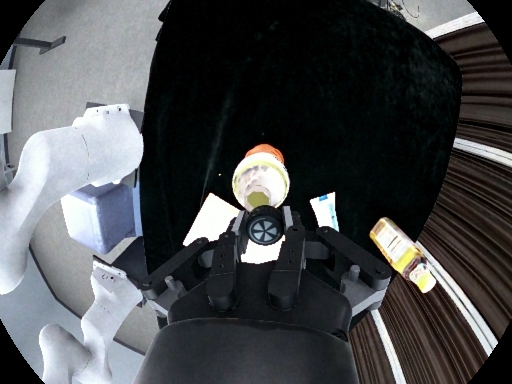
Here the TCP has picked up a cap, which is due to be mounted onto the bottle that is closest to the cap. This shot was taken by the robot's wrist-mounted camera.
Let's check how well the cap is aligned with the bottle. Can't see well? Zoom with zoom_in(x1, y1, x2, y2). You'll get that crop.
zoom_in(220, 160, 320, 260)
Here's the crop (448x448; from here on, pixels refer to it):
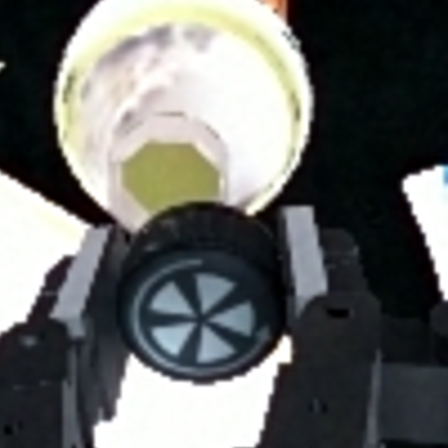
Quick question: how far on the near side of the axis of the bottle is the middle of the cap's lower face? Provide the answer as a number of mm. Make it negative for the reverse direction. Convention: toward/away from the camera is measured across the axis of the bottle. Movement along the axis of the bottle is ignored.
-11.6
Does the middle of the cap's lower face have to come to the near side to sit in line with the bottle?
Yes
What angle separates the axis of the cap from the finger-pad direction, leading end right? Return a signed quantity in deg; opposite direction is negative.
-0.4
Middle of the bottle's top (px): (168, 192)
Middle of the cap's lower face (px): (203, 274)
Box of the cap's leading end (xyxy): [122, 200, 285, 340]
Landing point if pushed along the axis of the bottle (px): (205, 248)
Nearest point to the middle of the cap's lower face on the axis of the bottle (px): (164, 215)
